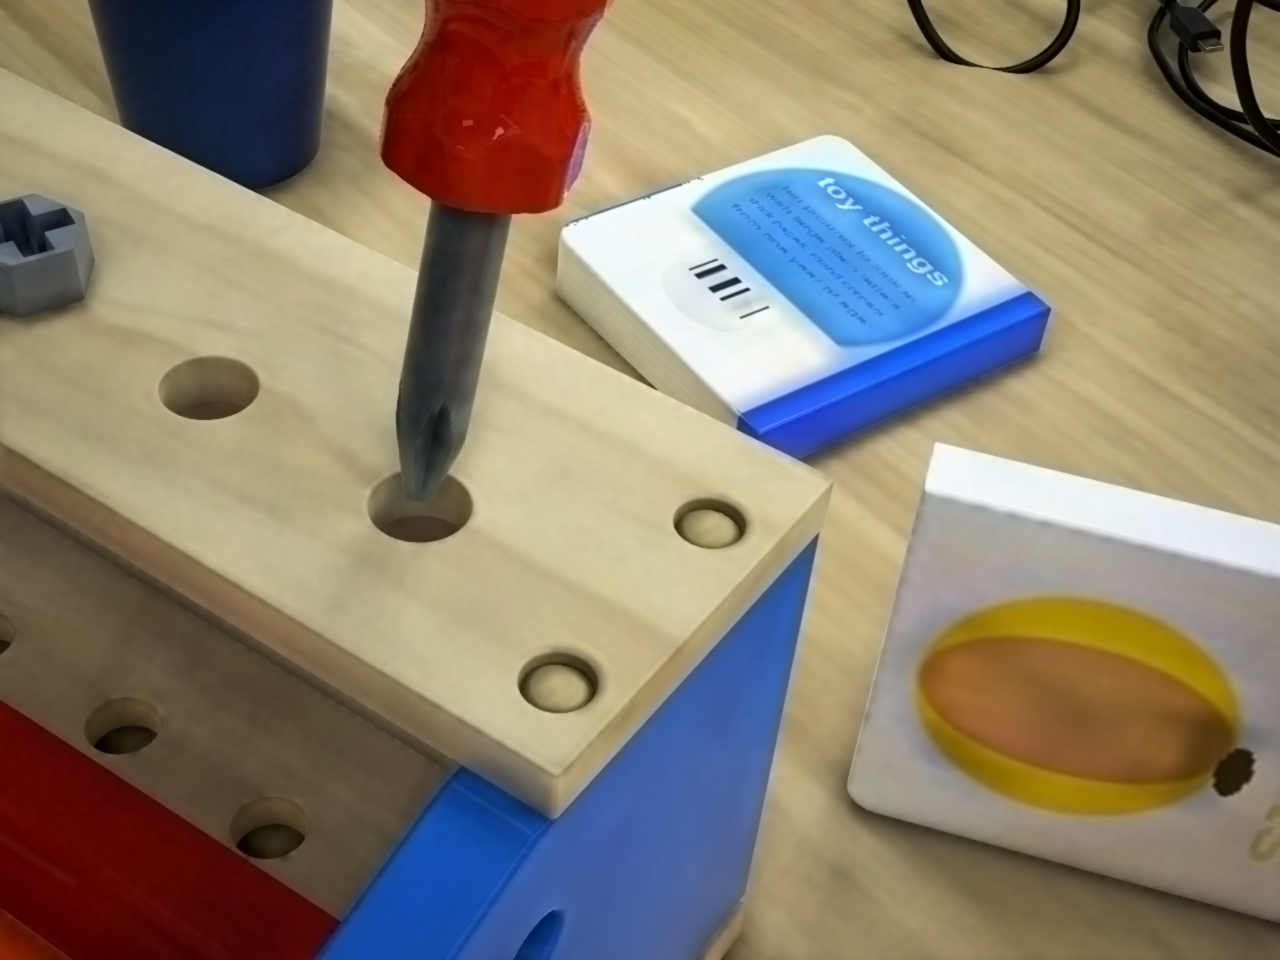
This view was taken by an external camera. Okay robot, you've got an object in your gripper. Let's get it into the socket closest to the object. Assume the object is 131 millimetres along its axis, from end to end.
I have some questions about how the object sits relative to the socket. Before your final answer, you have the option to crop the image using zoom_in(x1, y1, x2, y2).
zoom_in(220, 300, 480, 560)
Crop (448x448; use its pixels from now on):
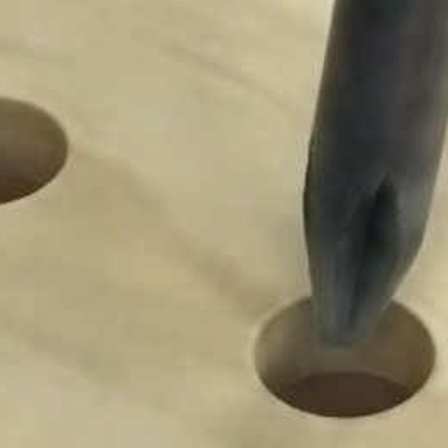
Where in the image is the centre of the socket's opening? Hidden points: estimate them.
x=344, y=352
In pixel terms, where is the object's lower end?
x=340, y=335
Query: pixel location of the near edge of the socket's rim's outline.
x=344, y=415
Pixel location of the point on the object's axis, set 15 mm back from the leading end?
x=368, y=188
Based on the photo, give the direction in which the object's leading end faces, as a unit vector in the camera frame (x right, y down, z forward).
[-0.22, 0.78, 0.59]
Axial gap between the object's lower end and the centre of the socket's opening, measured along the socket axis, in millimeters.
2.4 mm
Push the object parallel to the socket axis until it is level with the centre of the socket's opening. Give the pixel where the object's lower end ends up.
x=340, y=357
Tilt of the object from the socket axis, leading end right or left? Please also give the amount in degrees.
8 degrees left
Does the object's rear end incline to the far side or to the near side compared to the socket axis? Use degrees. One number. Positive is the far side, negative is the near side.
5
